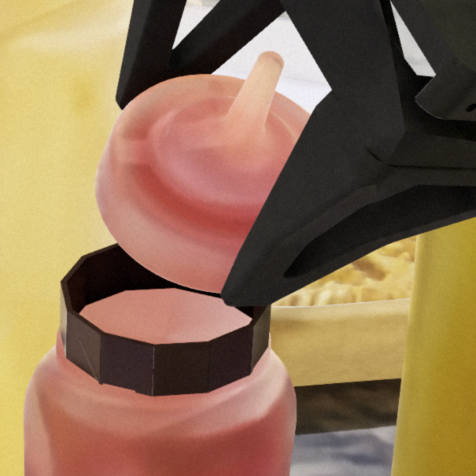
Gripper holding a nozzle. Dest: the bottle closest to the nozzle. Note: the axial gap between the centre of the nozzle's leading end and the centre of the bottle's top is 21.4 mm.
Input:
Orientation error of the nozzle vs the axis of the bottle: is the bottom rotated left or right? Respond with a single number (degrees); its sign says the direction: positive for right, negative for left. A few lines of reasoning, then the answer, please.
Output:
Bottom at (212, 202)
50 mm back along its center line: (269, 68)
If it were straight, that would be at (223, 7)
The difference has a component of 48.0 px right
At about 4.52 px/mm, that's 48.0 / 4.52 = 10.6 mm
Its top leans asin(10.6 / 50) = 12° that way, so its bottom points left
Answer: -12
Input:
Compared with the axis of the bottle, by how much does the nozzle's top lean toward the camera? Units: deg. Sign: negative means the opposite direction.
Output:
23
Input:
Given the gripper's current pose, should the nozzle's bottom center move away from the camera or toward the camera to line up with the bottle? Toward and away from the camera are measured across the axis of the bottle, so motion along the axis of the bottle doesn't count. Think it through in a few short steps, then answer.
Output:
Bottom at (212, 202), bottle at (165, 290)
Gap along the axis ≈ 21.4 mm
Pushed straight on, it lands at (207, 280)
Its miss has a component of 11.7 px away from the camera
Scale that way ≈ 2.17 px/mm
Offset = 11.7 / 2.17 = 5.4 mm
Answer: Toward
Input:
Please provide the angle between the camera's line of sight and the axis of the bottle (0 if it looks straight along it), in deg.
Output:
59 degrees
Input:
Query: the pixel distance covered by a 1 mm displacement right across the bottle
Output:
4.2
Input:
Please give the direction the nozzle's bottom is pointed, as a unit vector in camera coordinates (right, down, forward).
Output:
[-0.28, 0.55, 0.79]
